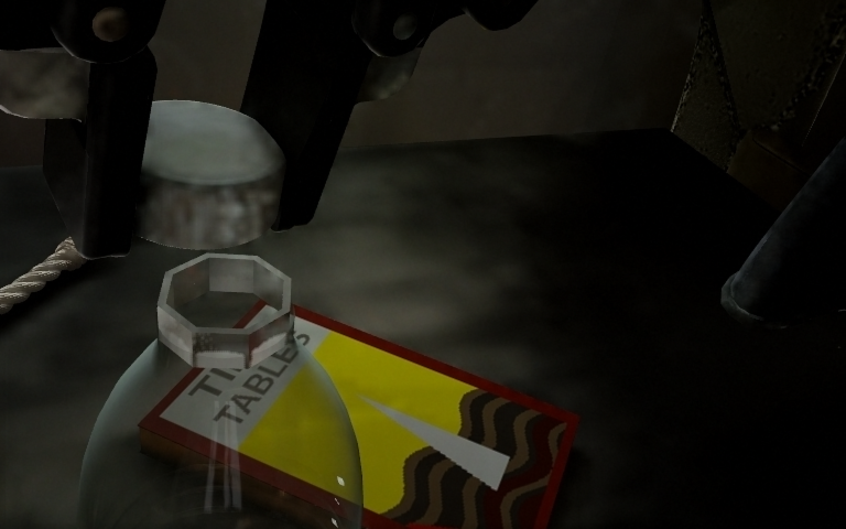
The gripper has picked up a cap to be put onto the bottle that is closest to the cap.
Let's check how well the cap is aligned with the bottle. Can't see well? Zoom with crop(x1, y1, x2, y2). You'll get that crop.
crop(10, 30, 380, 400)
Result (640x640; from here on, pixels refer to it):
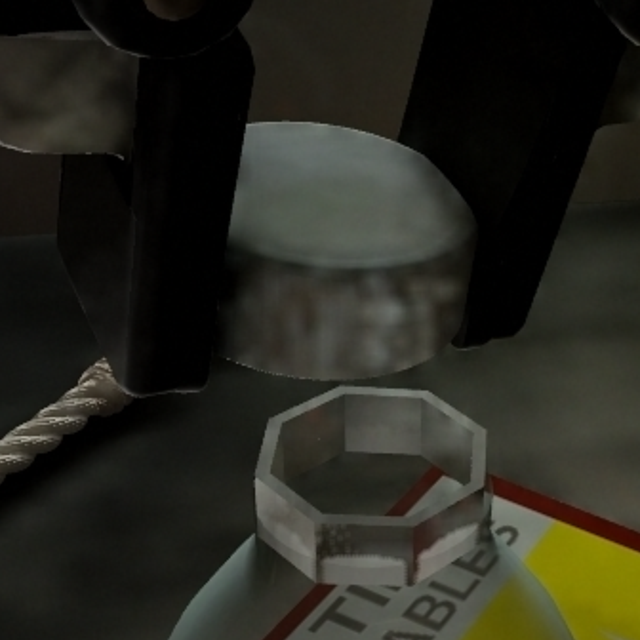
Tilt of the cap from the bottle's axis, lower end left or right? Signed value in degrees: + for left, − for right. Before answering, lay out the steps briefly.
Lower end at (314, 292)
10 mm back along its center line: (323, 206)
If it were straight, that would be at (313, 204)
The difference has a component of 10.5 px right
At about 10.88 px/mm, that's 10.5 / 10.88 = 1.0 mm
Its top leans asin(1.0 / 10) = 6° that way, so its lower end points left
Answer: 6
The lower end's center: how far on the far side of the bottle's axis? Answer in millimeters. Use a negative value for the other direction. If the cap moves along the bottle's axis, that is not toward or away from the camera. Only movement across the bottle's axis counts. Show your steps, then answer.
Lower end at (314, 292), bottle at (375, 451)
Gap along the axis ≈ 16.2 mm
Pushed straight on, it lands at (317, 421)
Its miss has a component of 30.7 px away from the camera
Scale that way ≈ 5.81 px/mm
Offset = 30.7 / 5.81 = 5.3 mm
Answer: 5.3
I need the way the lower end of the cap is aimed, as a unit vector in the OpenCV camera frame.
[-0.26, 0.78, 0.57]
